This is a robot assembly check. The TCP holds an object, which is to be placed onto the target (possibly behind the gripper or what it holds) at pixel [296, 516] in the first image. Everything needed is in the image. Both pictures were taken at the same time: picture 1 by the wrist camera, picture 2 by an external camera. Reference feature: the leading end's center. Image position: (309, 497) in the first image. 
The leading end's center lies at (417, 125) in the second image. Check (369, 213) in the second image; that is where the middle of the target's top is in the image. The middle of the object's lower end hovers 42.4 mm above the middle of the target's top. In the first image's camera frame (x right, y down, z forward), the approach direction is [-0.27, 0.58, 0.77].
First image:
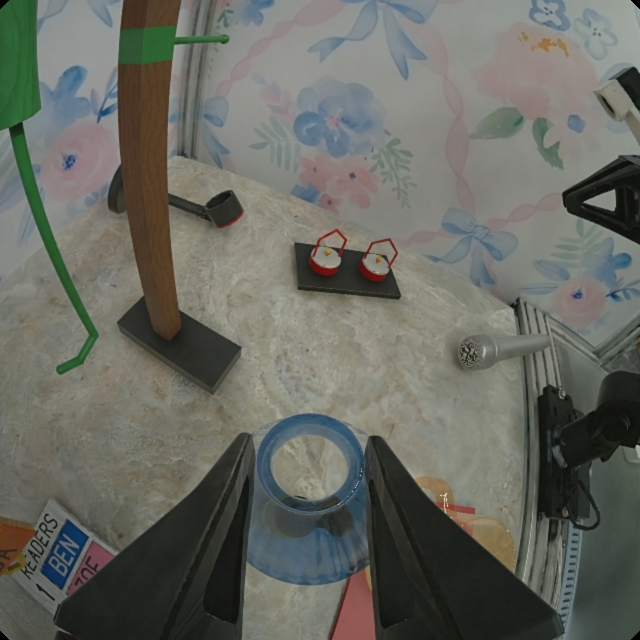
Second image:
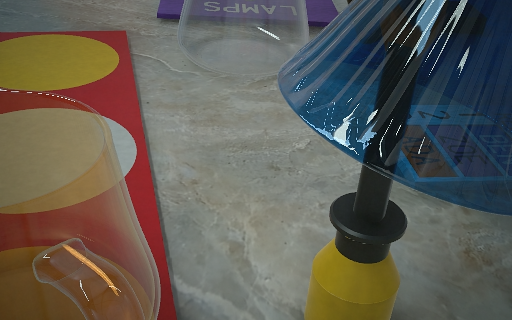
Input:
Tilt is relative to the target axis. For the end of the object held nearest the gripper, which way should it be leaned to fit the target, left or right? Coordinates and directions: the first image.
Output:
right
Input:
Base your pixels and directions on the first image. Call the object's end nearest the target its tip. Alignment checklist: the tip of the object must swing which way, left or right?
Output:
left
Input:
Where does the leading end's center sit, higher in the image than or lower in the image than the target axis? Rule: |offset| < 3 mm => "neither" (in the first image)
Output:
higher
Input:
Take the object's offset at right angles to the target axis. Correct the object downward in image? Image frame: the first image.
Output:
Yes
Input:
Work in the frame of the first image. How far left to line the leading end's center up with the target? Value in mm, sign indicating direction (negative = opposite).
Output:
-2.0
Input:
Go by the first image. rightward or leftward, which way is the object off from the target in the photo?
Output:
leftward
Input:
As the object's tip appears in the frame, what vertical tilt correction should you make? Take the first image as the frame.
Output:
Tip tilted up
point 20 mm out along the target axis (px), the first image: (303, 516)
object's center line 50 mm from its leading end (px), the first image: (309, 479)
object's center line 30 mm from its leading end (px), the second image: (460, 39)
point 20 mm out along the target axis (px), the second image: (378, 168)
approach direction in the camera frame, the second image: [-0.07, 0.84, 0.53]
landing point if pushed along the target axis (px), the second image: (391, 228)
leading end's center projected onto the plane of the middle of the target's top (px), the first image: (293, 501)
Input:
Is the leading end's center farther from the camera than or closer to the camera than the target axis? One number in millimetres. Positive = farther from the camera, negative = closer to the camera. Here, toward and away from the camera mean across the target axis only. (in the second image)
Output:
-5.7
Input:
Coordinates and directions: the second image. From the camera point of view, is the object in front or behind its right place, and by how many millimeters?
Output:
In front, 5.7 mm
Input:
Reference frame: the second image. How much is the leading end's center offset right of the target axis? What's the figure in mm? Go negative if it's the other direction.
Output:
+9.2
